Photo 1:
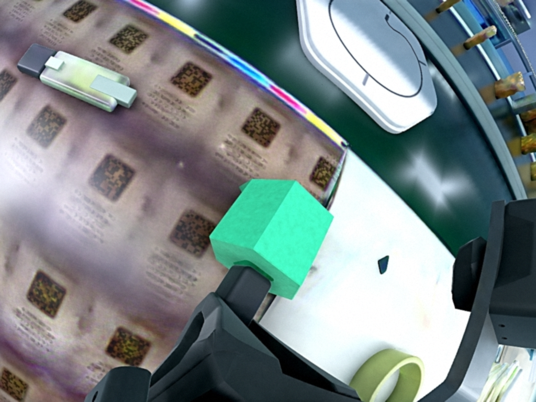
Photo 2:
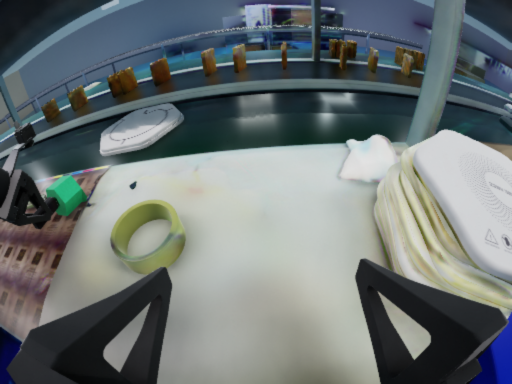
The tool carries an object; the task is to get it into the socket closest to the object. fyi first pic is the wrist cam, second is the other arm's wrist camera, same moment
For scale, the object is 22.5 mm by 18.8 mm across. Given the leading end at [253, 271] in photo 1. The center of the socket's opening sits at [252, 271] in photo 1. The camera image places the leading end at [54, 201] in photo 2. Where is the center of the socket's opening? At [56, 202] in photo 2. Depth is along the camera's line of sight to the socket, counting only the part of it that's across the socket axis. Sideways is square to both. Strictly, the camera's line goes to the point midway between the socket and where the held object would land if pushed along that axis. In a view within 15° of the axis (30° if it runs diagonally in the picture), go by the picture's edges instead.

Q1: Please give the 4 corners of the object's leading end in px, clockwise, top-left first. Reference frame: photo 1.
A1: [233, 262], [250, 263], [274, 281], [256, 278]
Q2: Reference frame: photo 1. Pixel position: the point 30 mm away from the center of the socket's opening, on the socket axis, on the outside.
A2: [224, 317]
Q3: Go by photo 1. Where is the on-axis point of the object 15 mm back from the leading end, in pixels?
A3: [238, 295]
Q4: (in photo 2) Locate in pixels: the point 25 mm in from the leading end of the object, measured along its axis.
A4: [45, 211]
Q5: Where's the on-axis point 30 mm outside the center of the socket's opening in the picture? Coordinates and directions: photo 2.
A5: [44, 213]
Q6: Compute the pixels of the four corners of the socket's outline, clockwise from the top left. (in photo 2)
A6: [50, 197], [55, 197], [61, 208], [56, 208]
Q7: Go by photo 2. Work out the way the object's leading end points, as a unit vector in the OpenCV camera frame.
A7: [0.06, -0.61, 0.79]
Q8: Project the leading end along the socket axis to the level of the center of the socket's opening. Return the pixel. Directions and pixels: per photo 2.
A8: [54, 200]
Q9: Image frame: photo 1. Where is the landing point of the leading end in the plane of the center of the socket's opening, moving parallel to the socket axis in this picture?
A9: [254, 270]
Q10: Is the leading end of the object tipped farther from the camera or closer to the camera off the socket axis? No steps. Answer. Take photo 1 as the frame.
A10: closer
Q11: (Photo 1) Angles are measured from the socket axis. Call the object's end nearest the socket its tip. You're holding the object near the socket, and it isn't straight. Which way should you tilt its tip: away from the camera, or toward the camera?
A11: away
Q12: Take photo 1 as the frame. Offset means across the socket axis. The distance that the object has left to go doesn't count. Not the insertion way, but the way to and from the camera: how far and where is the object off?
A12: 4.2 mm too close to the camera
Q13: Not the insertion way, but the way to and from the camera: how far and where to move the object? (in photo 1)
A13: 4.2 mm farther from the camera
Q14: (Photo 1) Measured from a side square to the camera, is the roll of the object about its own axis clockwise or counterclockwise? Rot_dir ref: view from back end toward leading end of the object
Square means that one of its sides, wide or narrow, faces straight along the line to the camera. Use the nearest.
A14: clockwise
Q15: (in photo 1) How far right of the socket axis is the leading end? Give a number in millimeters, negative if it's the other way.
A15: 0.3
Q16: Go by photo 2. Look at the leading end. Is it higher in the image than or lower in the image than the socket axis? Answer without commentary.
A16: higher
